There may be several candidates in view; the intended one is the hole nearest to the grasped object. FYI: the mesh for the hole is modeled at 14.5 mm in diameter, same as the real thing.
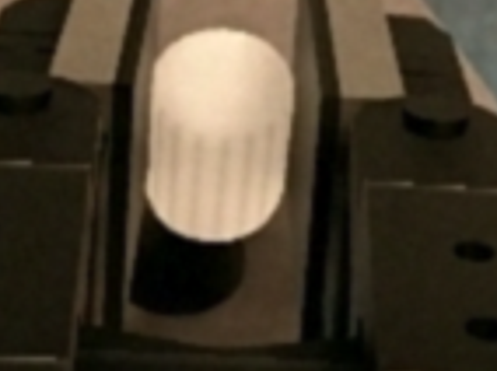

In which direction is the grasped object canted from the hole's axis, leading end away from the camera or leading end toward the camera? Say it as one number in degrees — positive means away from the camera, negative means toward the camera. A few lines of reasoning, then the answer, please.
Leading end at [213, 191]
10 mm back along its center line: [218, 131]
If it were straight, that would be at [219, 121]
The difference has a component of 8.8 px toward the camera
At about 7.38 px/mm, that's 8.8 / 7.38 = 1.2 mm
Its rear end leans asin(1.2 / 10) = 7° that way, so its leading end points away from the camera
Final answer: 7
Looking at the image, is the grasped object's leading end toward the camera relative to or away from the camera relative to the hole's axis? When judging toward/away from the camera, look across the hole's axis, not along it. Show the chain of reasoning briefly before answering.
Leading end at [213, 191], hole at [174, 258]
Gap along the axis ≈ 5.8 mm
Pushed straight in, it lands at [209, 229]
Its miss has a component of 31.1 px away from the camera
Scale that way ≈ 7.51 px/mm
Offset = 31.1 / 7.51 = 4.1 mm
Final answer: Away
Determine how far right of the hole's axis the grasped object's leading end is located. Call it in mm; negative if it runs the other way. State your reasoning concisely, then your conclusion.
Leading end at [213, 191], hole at [174, 258]
Gap along the axis ≈ 5.8 mm
Pushed straight in, it lands at [209, 229]
Its miss has a component of 32.4 px right
Scale that way ≈ 9.86 px/mm
Offset = 32.4 / 9.86 = 3.3 mm
Final answer: 3.3
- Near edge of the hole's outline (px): [169, 316]
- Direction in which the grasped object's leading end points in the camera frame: [-0.10, 0.67, 0.73]
